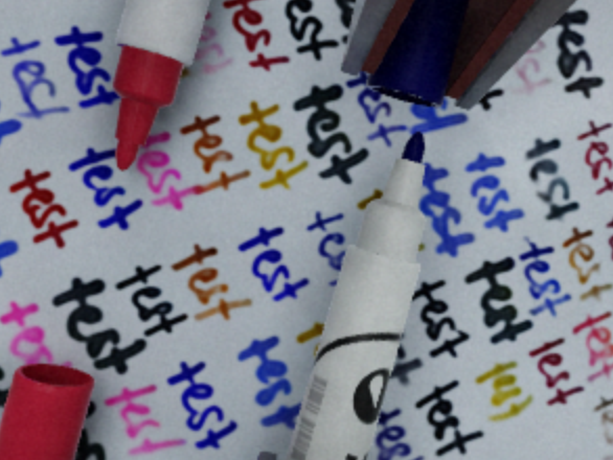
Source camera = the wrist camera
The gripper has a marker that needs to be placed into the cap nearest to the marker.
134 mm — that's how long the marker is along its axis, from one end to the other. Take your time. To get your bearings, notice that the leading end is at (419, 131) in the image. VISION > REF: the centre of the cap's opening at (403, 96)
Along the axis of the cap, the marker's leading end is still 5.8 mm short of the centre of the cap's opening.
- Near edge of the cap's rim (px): (404, 93)
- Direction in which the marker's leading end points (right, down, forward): [0.27, -0.96, 0.05]
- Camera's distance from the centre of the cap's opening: 16.7 cm
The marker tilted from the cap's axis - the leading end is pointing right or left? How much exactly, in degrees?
0.7° right
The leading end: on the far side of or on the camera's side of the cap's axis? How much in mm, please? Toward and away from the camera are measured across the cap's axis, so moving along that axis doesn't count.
Can't tell exactly from this view: somewhere between 7.0 mm to the camera's side and 10.0 mm to the far side. I'd look again from closer, or from another side.
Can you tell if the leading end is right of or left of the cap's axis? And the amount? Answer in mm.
5.1 mm right
